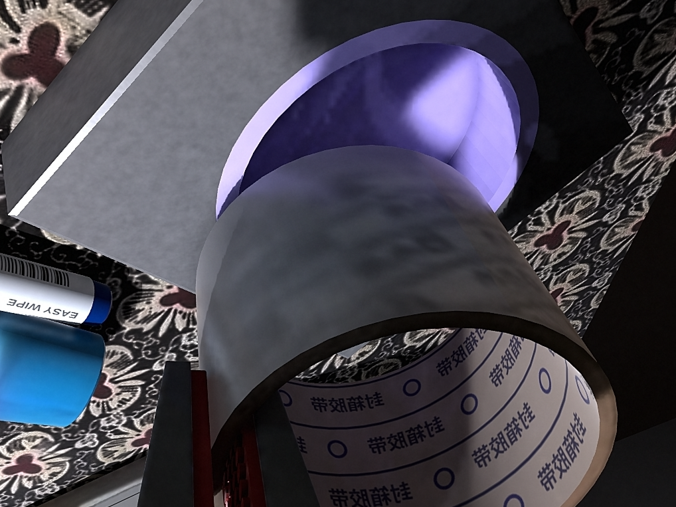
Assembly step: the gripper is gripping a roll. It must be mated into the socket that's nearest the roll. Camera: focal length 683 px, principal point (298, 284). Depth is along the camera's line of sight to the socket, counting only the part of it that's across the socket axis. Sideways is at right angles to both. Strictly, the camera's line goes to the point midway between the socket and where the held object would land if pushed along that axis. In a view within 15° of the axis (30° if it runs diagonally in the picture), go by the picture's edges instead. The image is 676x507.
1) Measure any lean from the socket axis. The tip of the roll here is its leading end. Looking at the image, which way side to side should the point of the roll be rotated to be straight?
Left
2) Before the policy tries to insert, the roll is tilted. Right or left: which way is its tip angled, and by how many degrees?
Right, 5 degrees
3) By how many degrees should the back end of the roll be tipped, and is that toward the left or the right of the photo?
5°, toward the right.
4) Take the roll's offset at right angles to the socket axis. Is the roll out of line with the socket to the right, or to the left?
left
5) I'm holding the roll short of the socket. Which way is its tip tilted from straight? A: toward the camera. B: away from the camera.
B
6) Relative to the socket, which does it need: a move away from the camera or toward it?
toward
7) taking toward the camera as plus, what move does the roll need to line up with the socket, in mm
+6.0 mm
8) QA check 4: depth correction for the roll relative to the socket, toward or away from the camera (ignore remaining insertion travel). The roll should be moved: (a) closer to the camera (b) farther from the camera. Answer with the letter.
a
